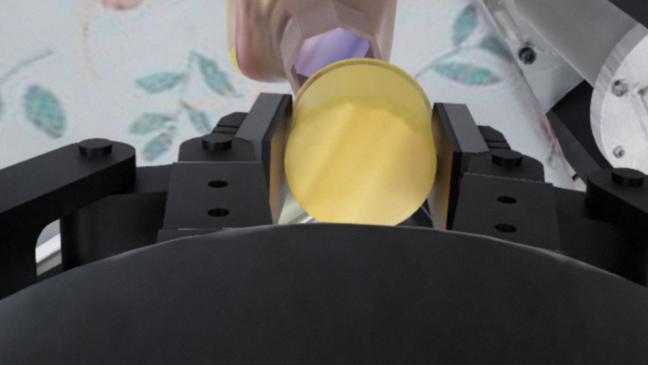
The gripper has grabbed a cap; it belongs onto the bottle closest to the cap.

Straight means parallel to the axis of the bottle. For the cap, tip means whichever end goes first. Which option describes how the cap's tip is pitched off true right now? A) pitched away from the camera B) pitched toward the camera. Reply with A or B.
A
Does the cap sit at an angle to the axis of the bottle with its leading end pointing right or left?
Right
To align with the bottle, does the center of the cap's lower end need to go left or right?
Left
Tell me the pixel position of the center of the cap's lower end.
(361, 126)
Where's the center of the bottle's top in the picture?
(336, 71)
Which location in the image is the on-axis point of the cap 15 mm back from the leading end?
(360, 154)
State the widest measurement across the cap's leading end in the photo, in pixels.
145
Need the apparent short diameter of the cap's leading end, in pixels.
133
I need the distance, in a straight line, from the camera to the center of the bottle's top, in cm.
20.5 cm
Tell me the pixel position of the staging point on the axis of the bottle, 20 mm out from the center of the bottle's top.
(346, 103)
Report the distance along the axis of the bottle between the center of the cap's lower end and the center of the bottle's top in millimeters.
32.3 mm
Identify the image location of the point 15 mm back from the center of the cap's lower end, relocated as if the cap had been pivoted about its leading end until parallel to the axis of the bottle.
(372, 158)
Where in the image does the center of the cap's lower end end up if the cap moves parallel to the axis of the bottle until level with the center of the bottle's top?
(342, 70)
